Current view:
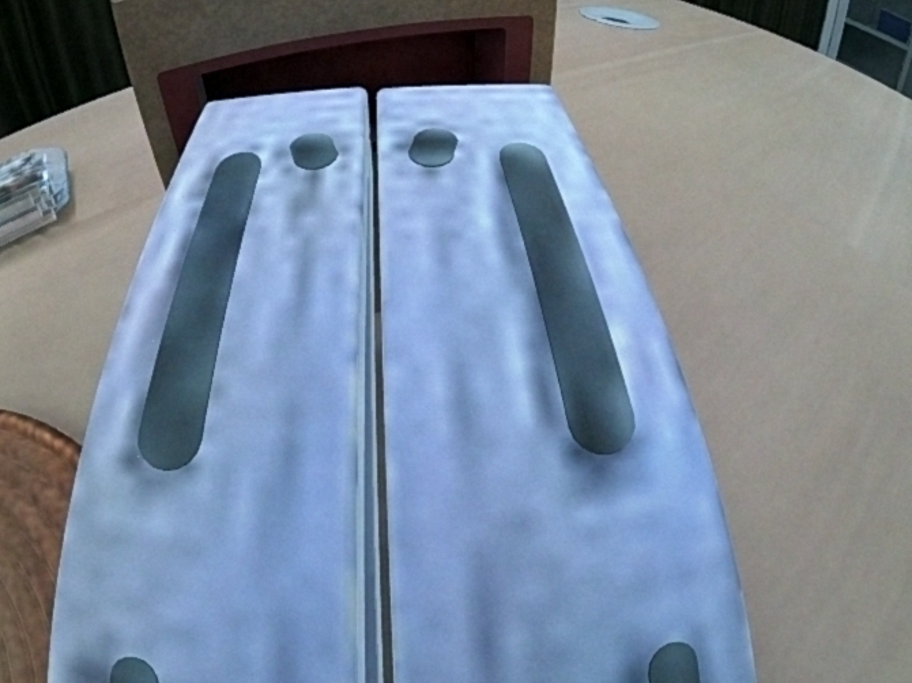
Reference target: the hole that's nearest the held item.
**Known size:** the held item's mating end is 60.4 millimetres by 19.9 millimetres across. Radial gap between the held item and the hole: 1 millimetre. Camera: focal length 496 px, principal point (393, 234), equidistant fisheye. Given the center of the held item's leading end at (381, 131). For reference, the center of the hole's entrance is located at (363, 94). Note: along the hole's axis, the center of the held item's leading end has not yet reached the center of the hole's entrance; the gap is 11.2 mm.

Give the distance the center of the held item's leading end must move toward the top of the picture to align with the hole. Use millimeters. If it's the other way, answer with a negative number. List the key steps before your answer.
Leading end at (381, 131), hole at (363, 94)
Gap along the axis ≈ 11.2 mm
Pushed straight in, it lands at (365, 108)
Its miss has a component of 14.2 px toward the bottom of the picture
Scale that way ≈ 4.64 px/mm
Offset = 14.2 / 4.64 = 3.1 mm
=> 3.1

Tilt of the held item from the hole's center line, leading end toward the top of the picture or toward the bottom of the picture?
up

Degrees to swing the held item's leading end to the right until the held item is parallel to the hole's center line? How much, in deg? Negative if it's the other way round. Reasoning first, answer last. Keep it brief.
Leading end at (381, 131)
50 mm back along its center line: (389, 394)
If it were straight, that would be at (517, 335)
The difference has a component of 119.0 px to the left
At about 8.92 px/mm, that's 119.0 / 8.92 = 13.3 mm
Its back end leans asin(13.3 / 50) = 15° that way, so its leading end points to the right
=> -15
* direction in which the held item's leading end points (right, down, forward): [-0.03, -0.72, 0.69]
